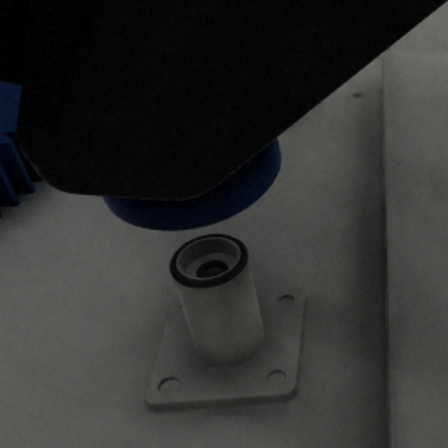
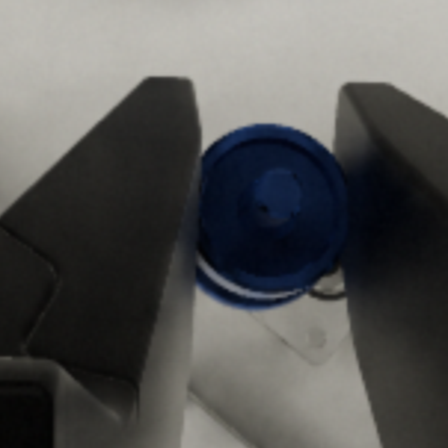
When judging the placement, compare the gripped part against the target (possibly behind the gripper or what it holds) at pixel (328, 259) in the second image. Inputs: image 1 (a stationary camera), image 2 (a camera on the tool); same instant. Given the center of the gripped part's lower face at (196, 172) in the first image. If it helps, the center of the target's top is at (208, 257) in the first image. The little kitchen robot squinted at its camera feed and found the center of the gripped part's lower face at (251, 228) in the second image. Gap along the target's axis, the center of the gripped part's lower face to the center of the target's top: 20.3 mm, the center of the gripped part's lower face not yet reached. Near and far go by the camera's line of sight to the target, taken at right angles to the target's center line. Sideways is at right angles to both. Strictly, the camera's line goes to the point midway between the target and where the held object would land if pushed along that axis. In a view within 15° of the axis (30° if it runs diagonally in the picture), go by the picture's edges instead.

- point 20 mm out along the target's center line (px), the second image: (367, 262)
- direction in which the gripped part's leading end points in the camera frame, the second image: [-0.02, 0.34, 0.94]
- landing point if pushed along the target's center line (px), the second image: (229, 231)
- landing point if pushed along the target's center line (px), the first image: (234, 322)

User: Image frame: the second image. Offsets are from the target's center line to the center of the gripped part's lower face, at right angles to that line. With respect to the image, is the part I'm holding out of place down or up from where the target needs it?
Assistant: up

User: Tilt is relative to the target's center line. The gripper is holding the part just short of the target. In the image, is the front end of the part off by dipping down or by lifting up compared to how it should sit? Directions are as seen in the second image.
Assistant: down

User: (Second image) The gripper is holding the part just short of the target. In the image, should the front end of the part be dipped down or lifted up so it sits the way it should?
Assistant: up

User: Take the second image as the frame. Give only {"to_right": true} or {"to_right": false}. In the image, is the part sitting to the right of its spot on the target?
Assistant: {"to_right": false}

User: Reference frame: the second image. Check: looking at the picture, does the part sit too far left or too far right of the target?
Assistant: Too far left

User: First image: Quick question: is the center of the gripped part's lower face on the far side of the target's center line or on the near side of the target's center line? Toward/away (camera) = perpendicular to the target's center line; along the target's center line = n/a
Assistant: near side

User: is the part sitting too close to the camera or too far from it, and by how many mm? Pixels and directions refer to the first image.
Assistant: too close to the camera, 11 mm

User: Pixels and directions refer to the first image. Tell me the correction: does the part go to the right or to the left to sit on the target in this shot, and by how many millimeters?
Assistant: To the left, 1 millimeter

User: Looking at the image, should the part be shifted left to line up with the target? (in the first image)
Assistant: Yes
